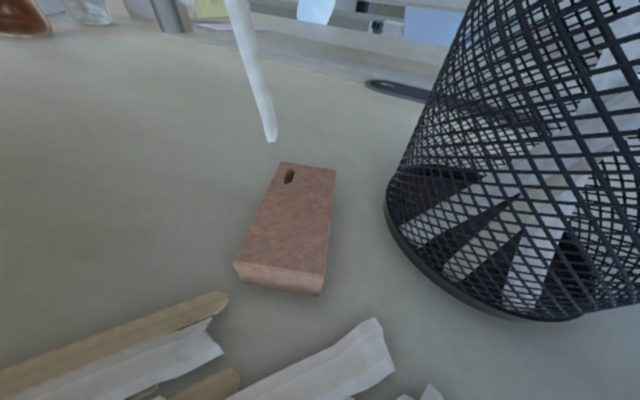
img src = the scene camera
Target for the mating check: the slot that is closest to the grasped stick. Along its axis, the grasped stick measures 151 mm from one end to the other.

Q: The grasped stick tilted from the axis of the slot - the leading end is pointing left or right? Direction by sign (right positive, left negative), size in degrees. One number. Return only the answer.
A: 10
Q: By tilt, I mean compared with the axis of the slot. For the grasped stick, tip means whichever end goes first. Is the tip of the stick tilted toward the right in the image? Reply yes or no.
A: yes
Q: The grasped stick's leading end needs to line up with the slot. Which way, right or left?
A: Right
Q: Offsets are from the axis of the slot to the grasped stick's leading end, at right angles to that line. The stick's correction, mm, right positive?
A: 5 mm
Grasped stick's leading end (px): (274, 136)
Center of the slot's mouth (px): (289, 176)
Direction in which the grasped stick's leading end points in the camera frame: [0.08, 0.66, 0.75]
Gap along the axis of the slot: 18 mm
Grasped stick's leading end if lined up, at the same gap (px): (288, 136)
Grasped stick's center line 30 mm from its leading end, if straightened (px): (264, 21)
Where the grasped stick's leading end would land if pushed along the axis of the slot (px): (277, 176)
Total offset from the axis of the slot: 5 mm
